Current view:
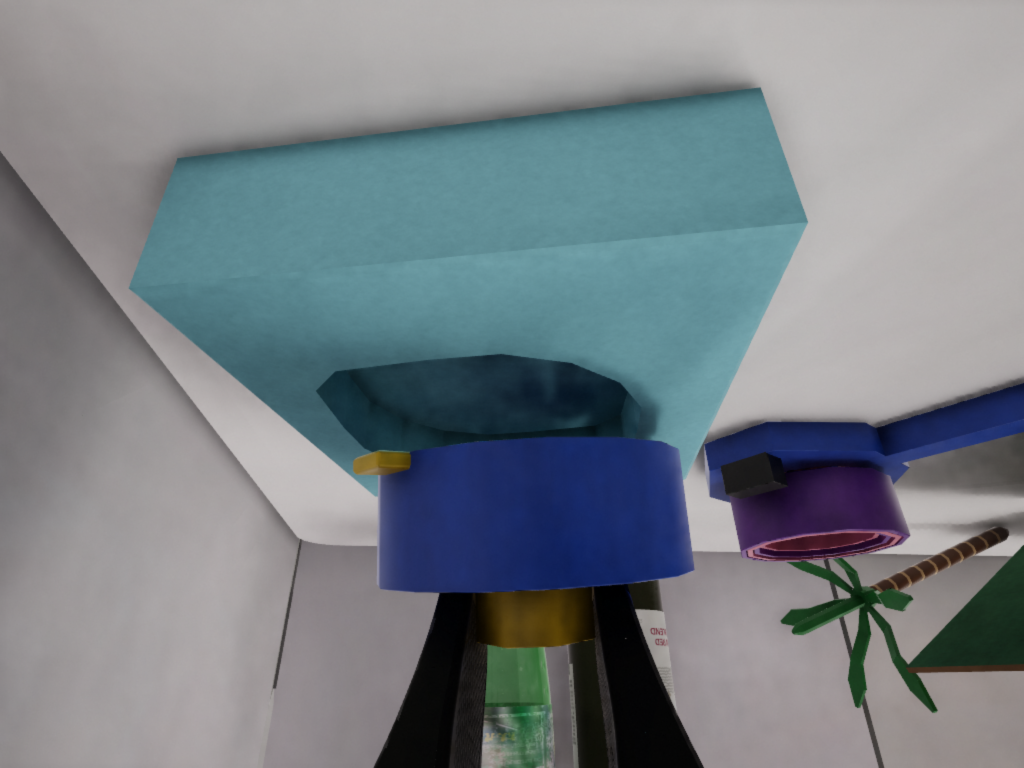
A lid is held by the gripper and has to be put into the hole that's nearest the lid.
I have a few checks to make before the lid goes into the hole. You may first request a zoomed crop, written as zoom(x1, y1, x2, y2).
zoom(280, 158, 890, 768)
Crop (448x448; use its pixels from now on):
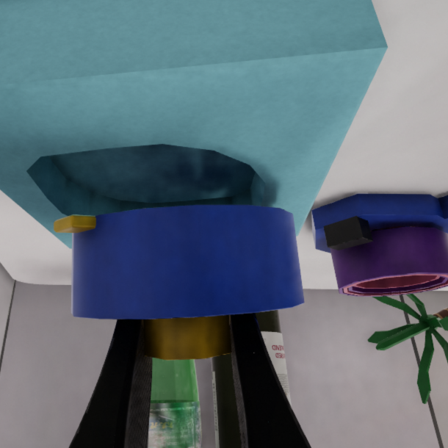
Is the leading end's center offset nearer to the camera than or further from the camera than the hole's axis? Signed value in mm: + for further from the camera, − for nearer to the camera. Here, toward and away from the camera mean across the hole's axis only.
1.0
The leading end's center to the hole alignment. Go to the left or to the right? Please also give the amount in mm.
8.3 mm left
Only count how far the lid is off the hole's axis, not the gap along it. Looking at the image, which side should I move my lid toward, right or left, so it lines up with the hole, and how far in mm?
Left, 8.3 mm
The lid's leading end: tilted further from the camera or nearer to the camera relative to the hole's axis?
nearer
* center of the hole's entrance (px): (156, 199)
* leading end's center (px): (181, 223)
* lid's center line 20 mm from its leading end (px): (185, 285)
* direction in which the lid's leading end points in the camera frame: [-0.05, -0.96, 0.26]
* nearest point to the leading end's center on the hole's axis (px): (156, 222)
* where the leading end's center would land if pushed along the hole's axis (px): (180, 200)
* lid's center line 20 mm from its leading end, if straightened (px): (183, 284)
